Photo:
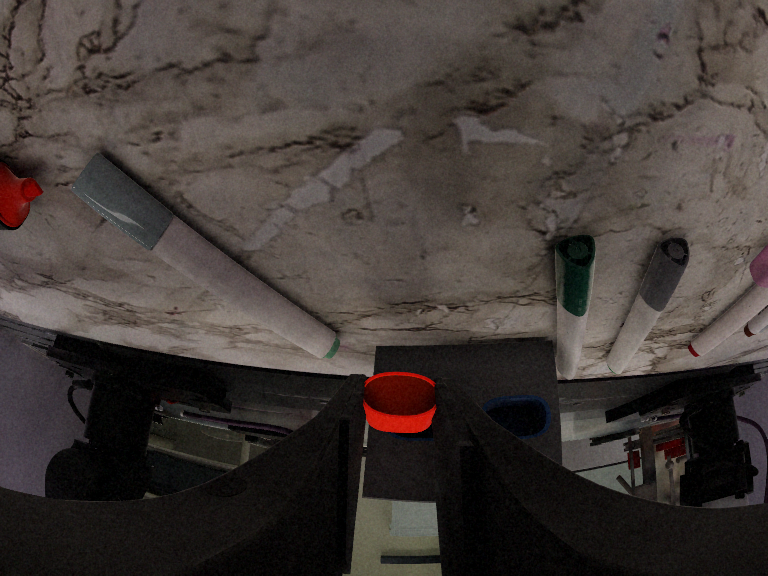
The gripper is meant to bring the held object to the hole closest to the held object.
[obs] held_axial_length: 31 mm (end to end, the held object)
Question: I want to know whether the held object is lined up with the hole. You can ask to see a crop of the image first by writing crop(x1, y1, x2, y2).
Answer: crop(340, 340, 500, 500)
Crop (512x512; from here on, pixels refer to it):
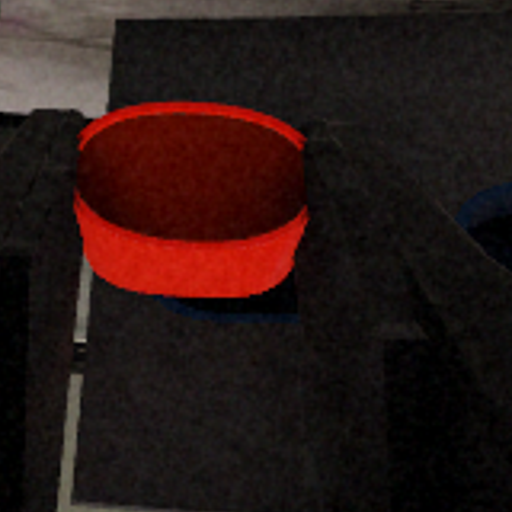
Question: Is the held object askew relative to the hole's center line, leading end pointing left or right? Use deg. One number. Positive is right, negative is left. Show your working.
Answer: Leading end at x=190, y=231
30 mm back along its center line: x=193, y=176
If it were straight, that would be at x=139, y=177
The difference has a component of 52.8 px right
At about 9.98 px/mm, that's 52.8 / 9.98 = 5.3 mm
Its rear end leans asin(5.3 / 30) = 10° that way, so its leading end points left
Final answer: -10
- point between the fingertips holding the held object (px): x=196, y=108
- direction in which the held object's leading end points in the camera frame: [0.03, 0.52, 0.85]
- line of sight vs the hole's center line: 11°
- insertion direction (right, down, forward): [0.21, 0.51, 0.83]
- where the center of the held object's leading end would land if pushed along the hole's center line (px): x=210, y=252
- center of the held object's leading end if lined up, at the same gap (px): x=239, y=232
